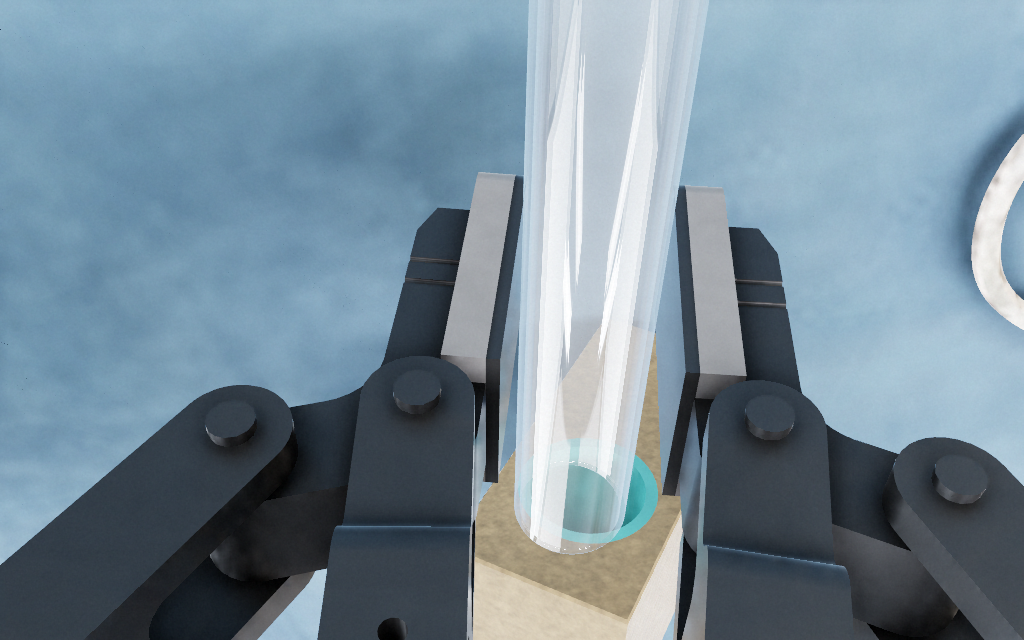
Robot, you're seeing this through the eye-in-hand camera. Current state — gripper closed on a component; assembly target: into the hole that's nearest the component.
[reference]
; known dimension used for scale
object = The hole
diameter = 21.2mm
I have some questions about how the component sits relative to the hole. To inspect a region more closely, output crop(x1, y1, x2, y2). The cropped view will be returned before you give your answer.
crop(240, 60, 820, 640)
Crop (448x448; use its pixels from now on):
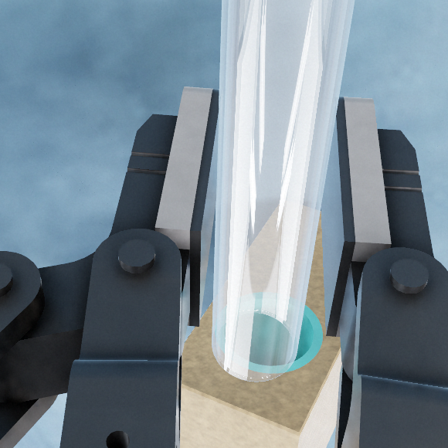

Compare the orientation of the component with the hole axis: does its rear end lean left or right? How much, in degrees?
1° right

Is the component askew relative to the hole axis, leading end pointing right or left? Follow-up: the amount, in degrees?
1° left

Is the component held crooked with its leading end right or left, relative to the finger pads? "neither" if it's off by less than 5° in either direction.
neither

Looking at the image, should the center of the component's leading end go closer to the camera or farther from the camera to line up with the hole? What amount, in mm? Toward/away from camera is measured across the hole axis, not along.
6.3 mm farther

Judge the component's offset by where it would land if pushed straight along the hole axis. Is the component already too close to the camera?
Yes

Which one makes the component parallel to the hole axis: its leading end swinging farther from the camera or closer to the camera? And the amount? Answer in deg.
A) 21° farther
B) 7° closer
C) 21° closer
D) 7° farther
B

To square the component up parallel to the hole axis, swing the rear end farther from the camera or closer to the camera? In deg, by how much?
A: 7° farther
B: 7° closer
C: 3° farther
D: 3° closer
A

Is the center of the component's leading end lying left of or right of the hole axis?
Left

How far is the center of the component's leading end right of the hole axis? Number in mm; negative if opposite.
-3.0
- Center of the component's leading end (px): (254,345)
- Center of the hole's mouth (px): (268,330)
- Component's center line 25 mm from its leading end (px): (261,277)
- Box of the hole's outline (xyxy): [224, 298, 313, 365]
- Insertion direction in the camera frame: [-0.02, 0.78, 0.63]
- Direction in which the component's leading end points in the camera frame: [-0.01, 0.69, 0.72]
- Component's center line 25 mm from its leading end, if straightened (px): (261,266)
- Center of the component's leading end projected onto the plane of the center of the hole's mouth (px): (254,349)
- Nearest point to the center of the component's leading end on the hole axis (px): (269,326)
